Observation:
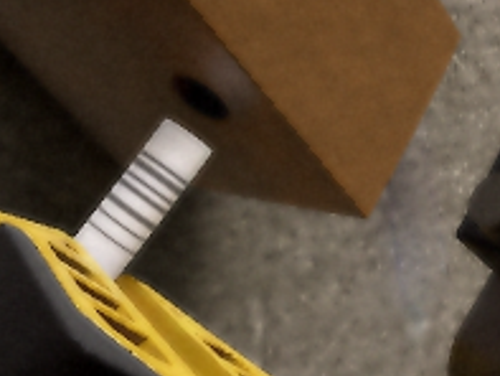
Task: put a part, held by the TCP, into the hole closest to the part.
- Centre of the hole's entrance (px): [199, 98]
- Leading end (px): [188, 135]
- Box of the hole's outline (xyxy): [171, 75, 229, 120]
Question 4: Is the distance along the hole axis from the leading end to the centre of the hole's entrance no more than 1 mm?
No
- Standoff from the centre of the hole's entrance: 9 mm
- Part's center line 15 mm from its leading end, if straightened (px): [143, 197]
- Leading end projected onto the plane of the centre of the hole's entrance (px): [215, 97]
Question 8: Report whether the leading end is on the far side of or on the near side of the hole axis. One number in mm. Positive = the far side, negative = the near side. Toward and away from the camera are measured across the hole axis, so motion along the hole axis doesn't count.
-5
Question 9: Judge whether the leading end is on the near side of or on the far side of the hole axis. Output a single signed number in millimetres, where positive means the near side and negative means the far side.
5
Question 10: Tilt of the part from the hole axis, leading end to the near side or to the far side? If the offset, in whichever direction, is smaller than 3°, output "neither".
Near side
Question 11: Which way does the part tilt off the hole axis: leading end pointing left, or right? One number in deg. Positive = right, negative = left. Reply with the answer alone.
1
